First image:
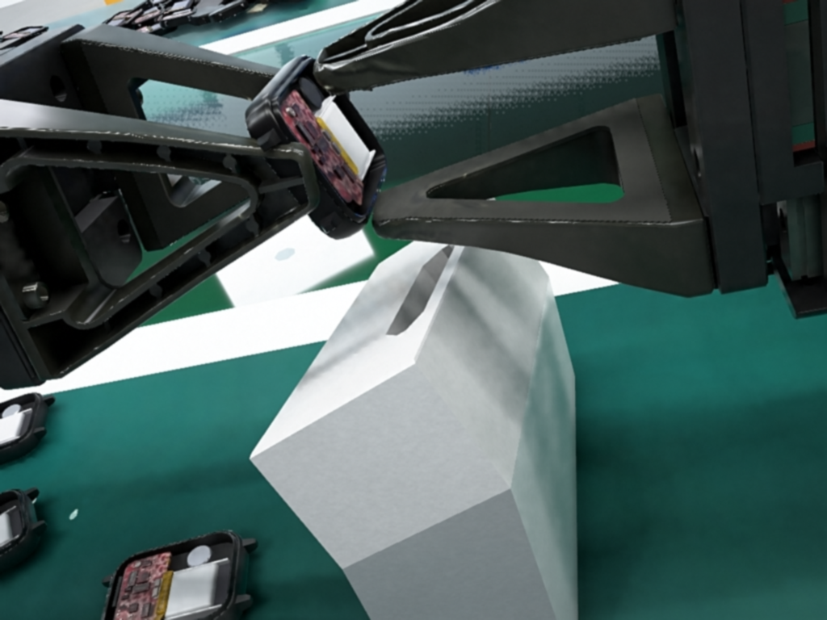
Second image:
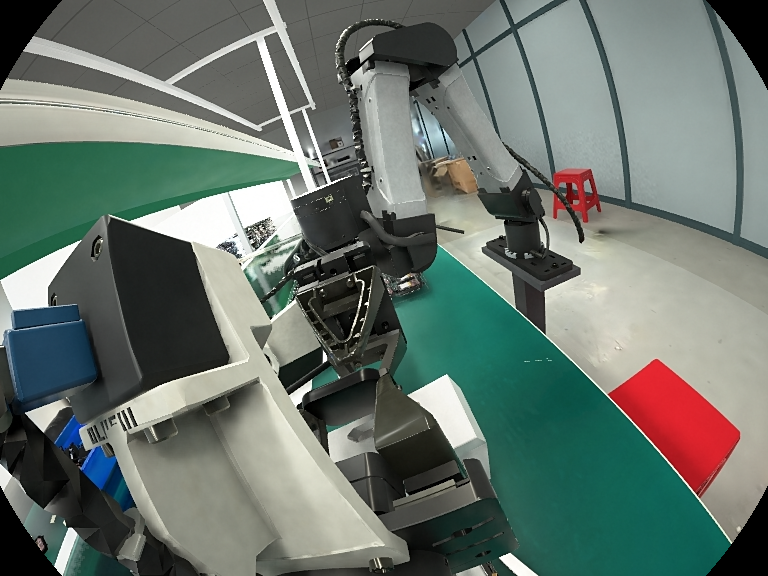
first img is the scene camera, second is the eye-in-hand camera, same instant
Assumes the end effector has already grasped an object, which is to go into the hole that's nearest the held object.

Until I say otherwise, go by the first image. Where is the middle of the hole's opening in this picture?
(423, 286)
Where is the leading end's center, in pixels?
(366, 206)
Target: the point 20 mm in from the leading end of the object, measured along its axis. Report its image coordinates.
(318, 140)
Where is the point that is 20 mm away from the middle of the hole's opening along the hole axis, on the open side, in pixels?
(376, 224)
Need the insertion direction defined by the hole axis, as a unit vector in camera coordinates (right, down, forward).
[0.59, 0.78, 0.22]
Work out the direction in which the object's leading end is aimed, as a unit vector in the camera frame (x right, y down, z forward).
[0.56, 0.74, 0.37]
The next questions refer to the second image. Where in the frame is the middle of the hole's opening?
(382, 423)
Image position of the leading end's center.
(364, 411)
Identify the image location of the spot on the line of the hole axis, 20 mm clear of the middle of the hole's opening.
(366, 417)
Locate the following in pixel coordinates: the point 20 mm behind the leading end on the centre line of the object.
(349, 399)
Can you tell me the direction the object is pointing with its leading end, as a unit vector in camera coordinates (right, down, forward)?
[0.36, 0.65, 0.67]
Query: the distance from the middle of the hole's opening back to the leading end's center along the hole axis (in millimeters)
25.4
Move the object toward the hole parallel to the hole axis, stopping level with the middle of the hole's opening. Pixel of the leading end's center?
(384, 419)
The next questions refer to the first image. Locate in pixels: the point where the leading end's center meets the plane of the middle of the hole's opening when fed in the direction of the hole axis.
(426, 286)
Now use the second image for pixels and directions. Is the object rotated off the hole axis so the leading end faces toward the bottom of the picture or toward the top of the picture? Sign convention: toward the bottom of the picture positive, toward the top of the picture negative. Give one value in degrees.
8
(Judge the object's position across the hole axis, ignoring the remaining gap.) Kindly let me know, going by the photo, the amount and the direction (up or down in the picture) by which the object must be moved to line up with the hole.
Down, 2.6 mm
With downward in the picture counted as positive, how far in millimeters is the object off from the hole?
-2.6 mm
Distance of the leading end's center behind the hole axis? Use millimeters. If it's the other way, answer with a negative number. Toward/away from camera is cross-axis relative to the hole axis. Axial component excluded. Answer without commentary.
-0.4
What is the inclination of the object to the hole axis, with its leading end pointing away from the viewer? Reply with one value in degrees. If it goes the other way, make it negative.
4
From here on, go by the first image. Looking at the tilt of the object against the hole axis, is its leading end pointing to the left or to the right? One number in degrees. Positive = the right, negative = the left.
0
